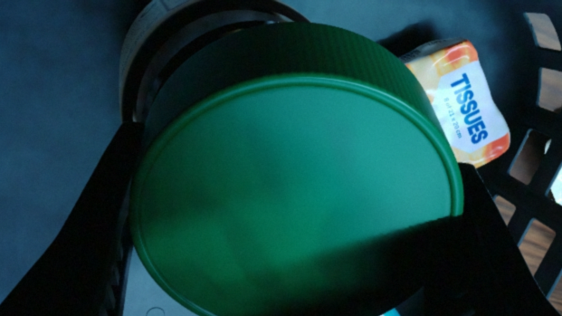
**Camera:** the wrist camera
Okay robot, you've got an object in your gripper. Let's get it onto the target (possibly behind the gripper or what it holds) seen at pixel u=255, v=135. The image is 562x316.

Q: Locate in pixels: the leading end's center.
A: [290, 161]

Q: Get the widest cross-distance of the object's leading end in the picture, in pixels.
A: 296 px

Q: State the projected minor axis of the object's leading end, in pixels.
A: 246 px

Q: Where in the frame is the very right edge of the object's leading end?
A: [434, 165]

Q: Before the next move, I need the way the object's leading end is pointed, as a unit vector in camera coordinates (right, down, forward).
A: [-0.03, -0.56, 0.83]

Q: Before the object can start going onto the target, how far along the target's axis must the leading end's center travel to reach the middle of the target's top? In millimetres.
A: 20.8 mm

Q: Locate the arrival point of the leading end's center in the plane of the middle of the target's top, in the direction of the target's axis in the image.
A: [269, 134]

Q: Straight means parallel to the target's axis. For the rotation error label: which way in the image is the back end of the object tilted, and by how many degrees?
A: Left, 12°

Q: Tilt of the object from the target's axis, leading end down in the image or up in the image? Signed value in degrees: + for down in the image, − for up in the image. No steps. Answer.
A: -13

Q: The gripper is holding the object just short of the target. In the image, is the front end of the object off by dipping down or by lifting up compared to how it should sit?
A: up

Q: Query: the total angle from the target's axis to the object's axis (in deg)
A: 18 degrees
